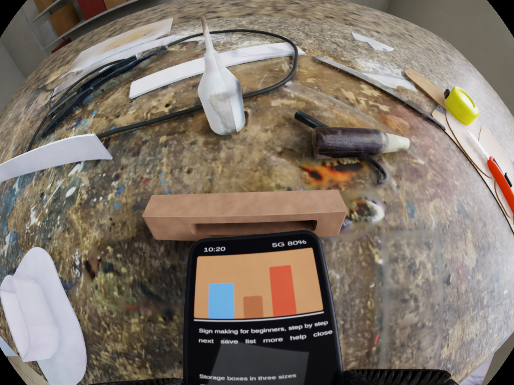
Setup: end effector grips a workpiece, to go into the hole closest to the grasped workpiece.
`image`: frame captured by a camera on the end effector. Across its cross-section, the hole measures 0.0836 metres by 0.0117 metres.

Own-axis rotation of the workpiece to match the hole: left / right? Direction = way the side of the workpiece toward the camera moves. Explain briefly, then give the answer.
Across its leading end, its midline runs from (199, 240) to (309, 231)
Matched to the hole, that would run from (198, 238) to (308, 233)
So it's rolled about 4° left
So: Right

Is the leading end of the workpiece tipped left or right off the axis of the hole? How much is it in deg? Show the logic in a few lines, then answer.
Leading end at (253, 237)
50 mm back along its center line: (258, 317)
If it were straight, that would be at (255, 314)
The difference has a component of 3.1 px right
At about 1.95 px/mm, that's 3.1 / 1.95 = 1.6 mm
Its back end leans asin(1.6 / 50) = 2° that way, so its leading end points left
So: 2° left

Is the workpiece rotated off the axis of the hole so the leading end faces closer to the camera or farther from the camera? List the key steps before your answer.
If it were straight, the workpiece would be seen about 52° from end-on
It's seen about 63° from end-on
Its back end leans 63 - 52 = 11° farther from the camera, so its leading end points closer to the camera
So: Closer
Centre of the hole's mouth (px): (253, 228)
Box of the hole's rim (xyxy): [188, 219, 318, 234]
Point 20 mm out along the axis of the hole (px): (253, 254)
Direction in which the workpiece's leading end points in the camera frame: [-0.05, -0.77, 0.64]
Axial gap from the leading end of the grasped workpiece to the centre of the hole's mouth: 5.8 mm
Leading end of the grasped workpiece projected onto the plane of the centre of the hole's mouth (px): (253, 230)
